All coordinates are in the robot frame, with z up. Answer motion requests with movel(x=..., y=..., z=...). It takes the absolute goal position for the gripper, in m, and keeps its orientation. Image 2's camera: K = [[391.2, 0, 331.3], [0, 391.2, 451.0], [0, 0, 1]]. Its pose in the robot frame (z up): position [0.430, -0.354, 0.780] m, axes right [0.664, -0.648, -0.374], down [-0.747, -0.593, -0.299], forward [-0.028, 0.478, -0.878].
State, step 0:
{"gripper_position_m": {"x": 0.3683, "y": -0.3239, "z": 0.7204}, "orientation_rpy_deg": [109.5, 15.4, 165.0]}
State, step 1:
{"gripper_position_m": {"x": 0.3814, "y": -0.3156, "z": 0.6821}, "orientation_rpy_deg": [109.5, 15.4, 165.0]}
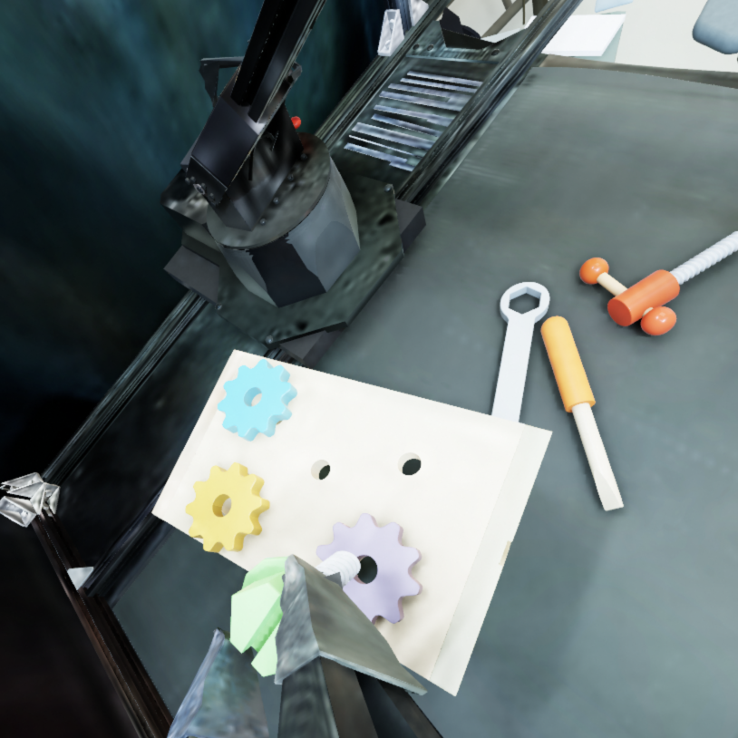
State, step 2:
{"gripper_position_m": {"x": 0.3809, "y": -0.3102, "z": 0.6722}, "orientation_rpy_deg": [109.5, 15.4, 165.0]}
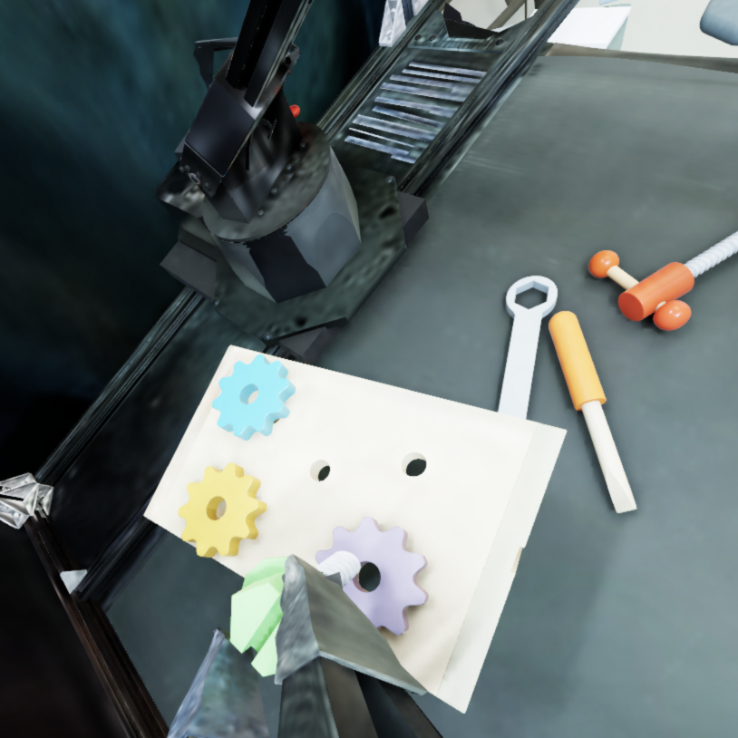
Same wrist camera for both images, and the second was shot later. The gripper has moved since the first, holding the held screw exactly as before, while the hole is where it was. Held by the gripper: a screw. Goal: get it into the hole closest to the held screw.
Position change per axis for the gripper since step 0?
{"x": 0.0126, "y": 0.0137, "z": -0.0482}

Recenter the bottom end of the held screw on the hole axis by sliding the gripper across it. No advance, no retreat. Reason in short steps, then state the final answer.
Now at {"x": 0.3809, "y": -0.3102, "z": 0.6722}
Move by {"x": -0.0024, "y": -0.0048, "z": 0.0000}
x: 0.3809 - 0.0024 = 0.3785
y: -0.3102 - 0.0048 = -0.3150
z: 0.6722 + 0.0000 = 0.6722
So: movel(x=0.3785, y=-0.3150, z=0.6722)
